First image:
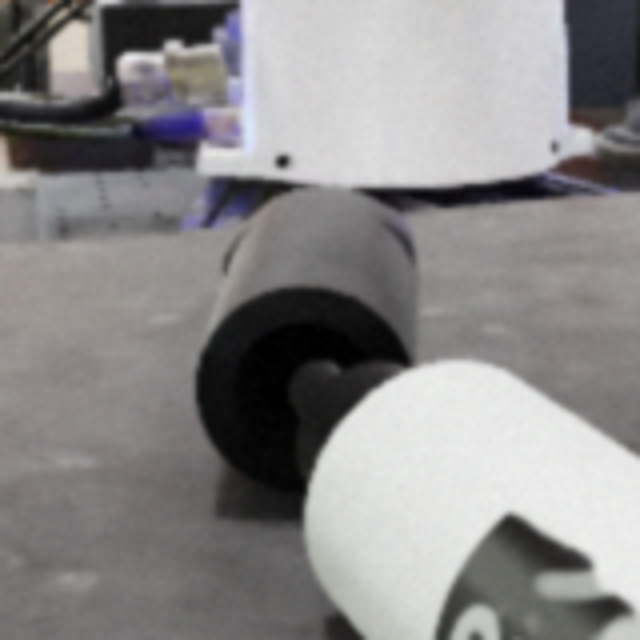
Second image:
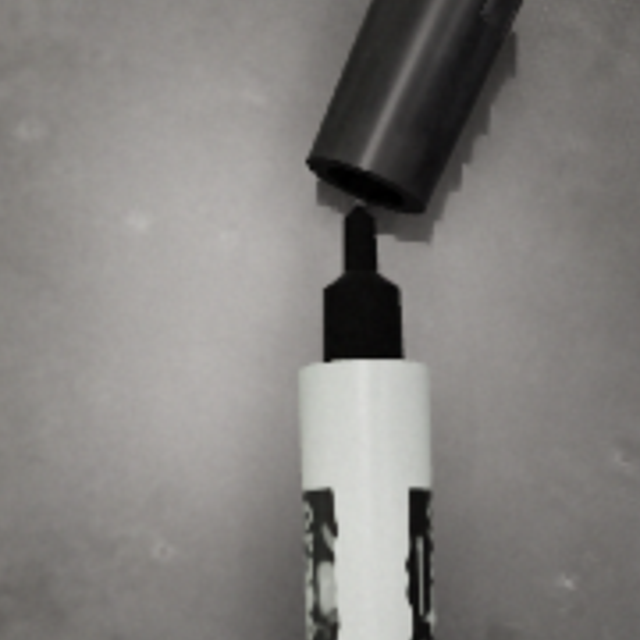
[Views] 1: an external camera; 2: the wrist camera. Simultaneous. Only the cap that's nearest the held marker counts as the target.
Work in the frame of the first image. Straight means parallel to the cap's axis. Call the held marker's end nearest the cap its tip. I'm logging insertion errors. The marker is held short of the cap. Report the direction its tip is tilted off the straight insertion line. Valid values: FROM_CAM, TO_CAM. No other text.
FROM_CAM

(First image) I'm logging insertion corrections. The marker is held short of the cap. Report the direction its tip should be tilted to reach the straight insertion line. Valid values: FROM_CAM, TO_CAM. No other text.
TO_CAM

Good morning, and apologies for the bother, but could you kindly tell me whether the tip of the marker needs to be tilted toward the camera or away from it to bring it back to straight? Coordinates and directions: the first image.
Toward

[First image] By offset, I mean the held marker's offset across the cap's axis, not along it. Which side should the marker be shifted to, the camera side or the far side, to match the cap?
The far side, 2.0 mm.

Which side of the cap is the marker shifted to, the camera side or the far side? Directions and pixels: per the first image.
The camera side, 2.0 mm.

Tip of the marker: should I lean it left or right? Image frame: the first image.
Right.
